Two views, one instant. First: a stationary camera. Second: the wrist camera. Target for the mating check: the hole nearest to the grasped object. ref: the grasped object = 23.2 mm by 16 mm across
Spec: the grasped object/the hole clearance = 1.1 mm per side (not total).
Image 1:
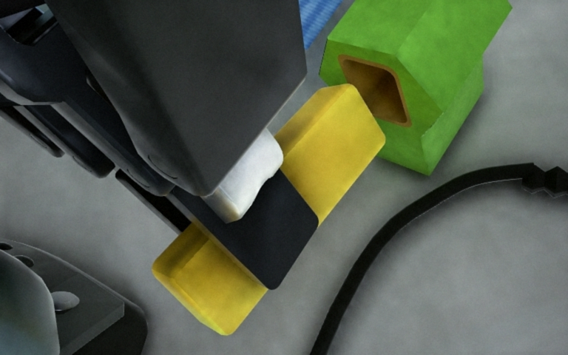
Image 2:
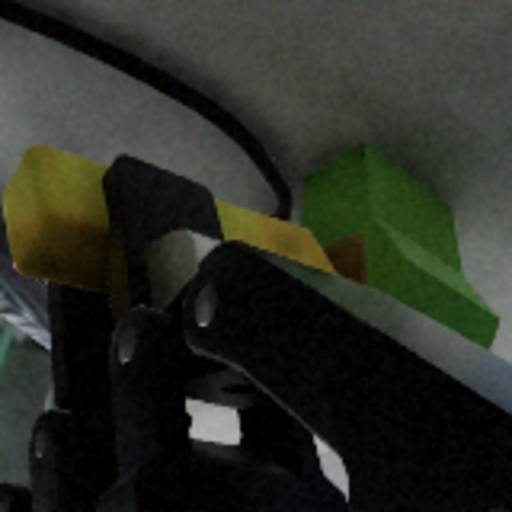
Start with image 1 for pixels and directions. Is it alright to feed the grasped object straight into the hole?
No. Swing the grasped object's back end 5 degrees to the right and 11 degrees further from the camera, pivoting on its leading end. Twist it 25 degrees clockwise, as seen from its back end. Move the grasped object 1.5 mm to the right. Then push it straight in.

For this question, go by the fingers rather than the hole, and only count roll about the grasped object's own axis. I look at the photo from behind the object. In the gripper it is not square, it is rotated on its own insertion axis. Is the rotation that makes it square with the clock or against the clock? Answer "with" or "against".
with
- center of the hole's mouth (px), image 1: (375, 92)
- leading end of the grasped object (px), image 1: (355, 112)
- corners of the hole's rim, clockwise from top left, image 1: (340, 57), (392, 70), (408, 125), (361, 110)
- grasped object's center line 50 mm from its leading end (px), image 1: (250, 232)
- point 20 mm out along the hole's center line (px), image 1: (340, 142)
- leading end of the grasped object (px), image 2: (312, 281)
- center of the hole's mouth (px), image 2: (334, 293)
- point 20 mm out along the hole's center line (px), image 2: (276, 262)
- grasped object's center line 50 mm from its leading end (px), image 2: (131, 234)
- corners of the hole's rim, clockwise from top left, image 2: (308, 262), (361, 236), (363, 328), (306, 350)
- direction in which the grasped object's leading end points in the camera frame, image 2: [0.78, 0.23, 0.59]
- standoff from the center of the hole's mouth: 9.3 mm
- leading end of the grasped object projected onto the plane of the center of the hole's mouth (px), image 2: (338, 295)
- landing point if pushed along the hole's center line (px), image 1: (371, 89)
